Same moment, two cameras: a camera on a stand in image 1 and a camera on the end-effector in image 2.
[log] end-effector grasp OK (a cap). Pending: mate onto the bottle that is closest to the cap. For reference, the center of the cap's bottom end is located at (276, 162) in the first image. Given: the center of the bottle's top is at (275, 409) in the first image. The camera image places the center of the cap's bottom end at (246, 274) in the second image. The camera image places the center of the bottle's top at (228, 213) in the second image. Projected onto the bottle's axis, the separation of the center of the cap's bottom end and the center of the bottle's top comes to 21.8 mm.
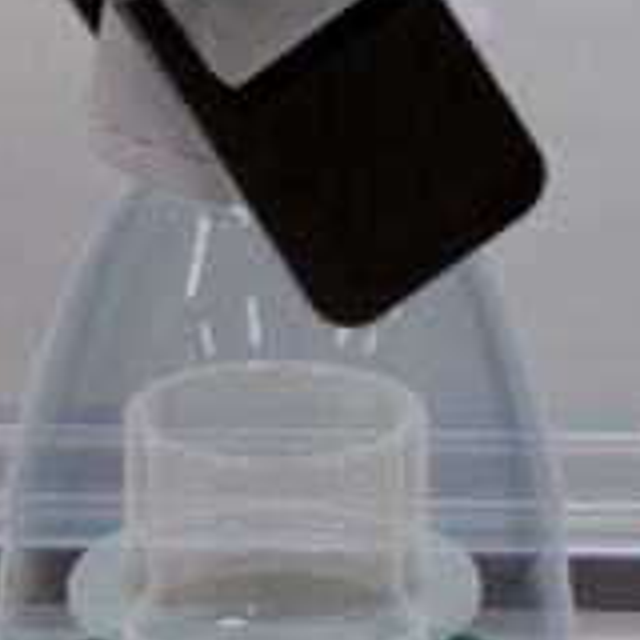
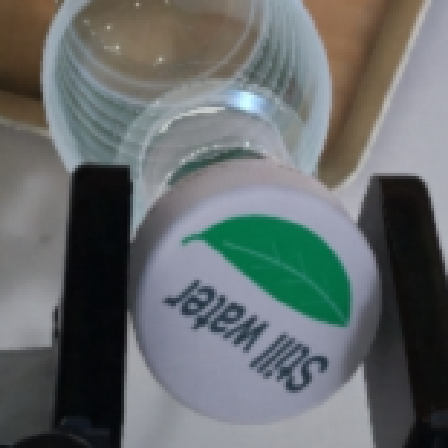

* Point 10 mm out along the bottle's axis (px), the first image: (275, 297)
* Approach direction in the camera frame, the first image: [-0.03, 0.95, 0.32]
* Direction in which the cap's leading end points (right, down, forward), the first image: [-0.18, 0.95, 0.25]
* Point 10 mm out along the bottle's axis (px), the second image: (235, 239)
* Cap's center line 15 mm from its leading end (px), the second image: (261, 307)
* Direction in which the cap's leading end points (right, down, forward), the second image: [-0.22, -0.13, 0.97]
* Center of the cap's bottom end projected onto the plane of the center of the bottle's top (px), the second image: (227, 213)
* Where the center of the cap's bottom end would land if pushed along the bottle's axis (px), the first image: (275, 409)
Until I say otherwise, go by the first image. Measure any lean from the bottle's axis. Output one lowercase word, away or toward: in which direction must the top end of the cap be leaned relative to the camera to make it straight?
toward
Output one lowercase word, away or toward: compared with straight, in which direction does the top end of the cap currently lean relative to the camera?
away
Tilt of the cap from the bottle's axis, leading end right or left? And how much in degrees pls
Left, 9 deg
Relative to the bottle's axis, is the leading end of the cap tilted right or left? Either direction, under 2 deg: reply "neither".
Left
